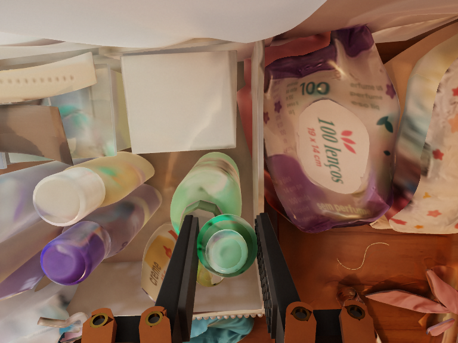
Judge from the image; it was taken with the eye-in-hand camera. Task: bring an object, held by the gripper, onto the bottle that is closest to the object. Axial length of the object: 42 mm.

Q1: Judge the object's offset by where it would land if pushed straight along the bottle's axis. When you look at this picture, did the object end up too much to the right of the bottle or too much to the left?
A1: right
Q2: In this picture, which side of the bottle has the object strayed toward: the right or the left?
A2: It has strayed toward the right.
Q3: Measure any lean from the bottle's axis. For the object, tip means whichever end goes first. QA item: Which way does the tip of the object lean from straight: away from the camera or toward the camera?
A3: The tip leans 18° away from the camera.
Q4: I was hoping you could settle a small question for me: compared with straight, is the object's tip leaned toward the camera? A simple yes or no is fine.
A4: No
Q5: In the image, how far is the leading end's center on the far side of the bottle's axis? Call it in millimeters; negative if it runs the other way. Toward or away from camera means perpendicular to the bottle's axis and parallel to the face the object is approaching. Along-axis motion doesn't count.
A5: 1
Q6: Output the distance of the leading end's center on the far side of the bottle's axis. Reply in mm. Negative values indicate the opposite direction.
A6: 1
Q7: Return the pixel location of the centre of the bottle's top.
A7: (200, 227)
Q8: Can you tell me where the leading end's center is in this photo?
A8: (227, 242)
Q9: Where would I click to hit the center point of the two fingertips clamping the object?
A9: (226, 230)
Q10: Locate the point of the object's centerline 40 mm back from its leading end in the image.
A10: (226, 252)
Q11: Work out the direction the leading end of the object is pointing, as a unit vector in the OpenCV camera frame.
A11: [0.00, 0.13, 0.99]
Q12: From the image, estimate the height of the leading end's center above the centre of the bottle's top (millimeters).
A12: 12 mm
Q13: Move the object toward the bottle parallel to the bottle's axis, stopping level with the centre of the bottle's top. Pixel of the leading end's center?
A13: (227, 234)
